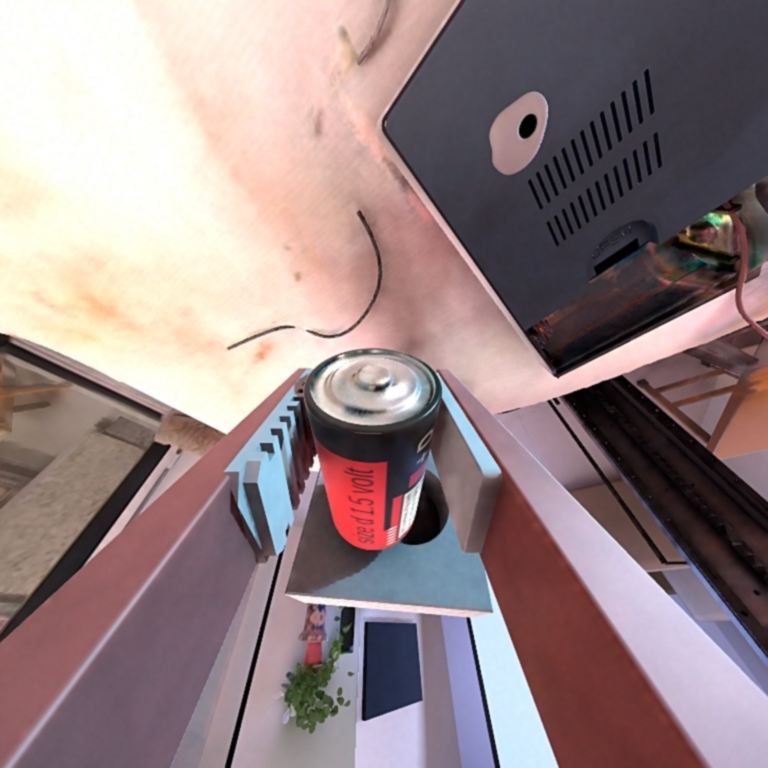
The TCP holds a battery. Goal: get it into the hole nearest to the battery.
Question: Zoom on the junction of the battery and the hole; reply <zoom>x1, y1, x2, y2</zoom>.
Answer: <zoom>210, 320, 510, 620</zoom>
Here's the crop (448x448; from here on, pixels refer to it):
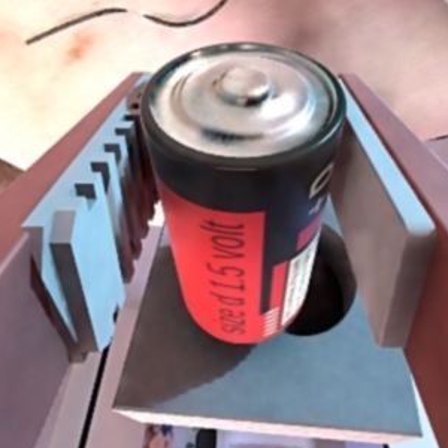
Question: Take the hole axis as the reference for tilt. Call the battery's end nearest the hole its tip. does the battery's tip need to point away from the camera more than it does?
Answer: yes
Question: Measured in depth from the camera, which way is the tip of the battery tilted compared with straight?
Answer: Toward the camera
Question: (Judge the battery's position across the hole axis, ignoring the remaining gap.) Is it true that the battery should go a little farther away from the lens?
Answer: Yes
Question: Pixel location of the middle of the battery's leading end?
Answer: [245, 272]
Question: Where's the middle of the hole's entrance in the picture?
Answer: [298, 268]
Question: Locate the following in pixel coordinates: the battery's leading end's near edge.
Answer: [234, 344]
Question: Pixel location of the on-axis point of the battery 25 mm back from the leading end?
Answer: [244, 213]
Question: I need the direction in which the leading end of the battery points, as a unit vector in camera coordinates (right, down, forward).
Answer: [-0.02, 0.80, 0.60]
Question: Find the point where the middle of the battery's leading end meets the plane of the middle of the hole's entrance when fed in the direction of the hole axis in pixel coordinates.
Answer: [246, 285]
